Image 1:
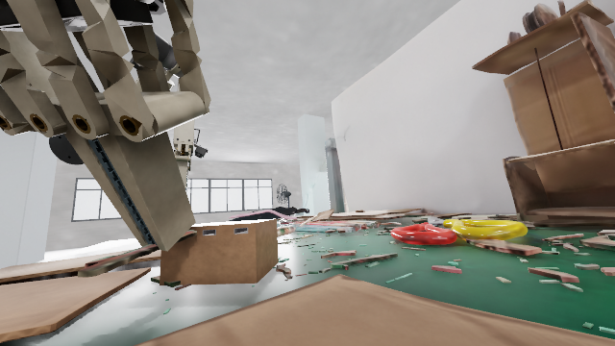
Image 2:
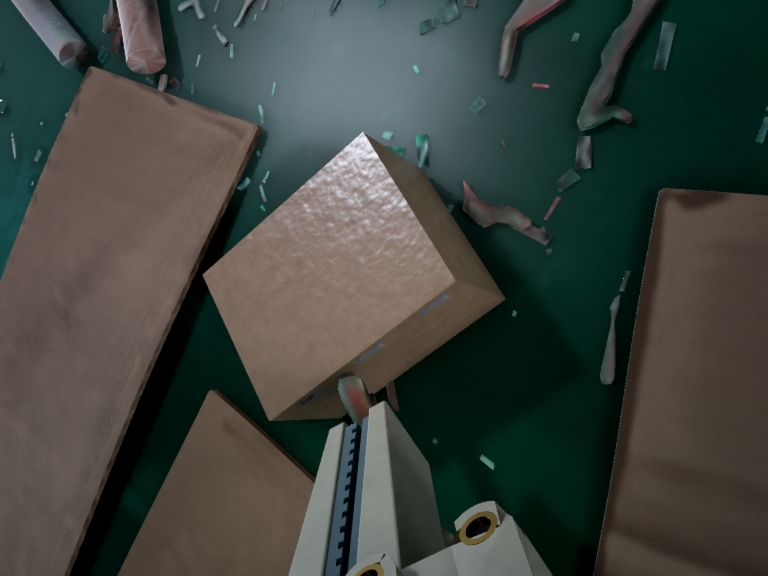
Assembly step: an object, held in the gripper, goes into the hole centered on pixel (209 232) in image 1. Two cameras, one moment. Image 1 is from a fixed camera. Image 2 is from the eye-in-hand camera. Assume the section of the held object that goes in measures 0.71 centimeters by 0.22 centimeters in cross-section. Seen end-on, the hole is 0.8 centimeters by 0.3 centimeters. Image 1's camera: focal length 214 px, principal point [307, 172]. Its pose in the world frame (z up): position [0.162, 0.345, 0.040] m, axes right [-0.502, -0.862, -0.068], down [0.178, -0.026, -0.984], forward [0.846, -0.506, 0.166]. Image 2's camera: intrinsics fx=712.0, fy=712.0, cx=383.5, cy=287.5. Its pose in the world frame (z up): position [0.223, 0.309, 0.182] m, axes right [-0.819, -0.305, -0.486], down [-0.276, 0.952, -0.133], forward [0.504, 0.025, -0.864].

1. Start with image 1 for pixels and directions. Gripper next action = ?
Tilt the object's rear end 7° up in the image and 3° closer to the camera, pivoting on its leading end. Roll it 10° counterclockwise, as seen from its rear end. Shift the object 0.21 cm down in the image and 0.85 cm closer to the camera. Then guide it straight in.
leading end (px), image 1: [194, 231]
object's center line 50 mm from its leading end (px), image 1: [104, 264]
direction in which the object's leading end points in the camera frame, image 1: [0.16, 0.02, 0.99]
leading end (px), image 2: [344, 376]
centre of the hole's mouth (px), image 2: [370, 352]
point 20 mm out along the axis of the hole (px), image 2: [408, 424]
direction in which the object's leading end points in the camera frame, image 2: [-0.49, -0.84, 0.25]
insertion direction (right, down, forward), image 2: [-0.46, -0.80, 0.38]
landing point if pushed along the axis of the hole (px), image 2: [342, 372]
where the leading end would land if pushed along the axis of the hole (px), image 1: [196, 231]
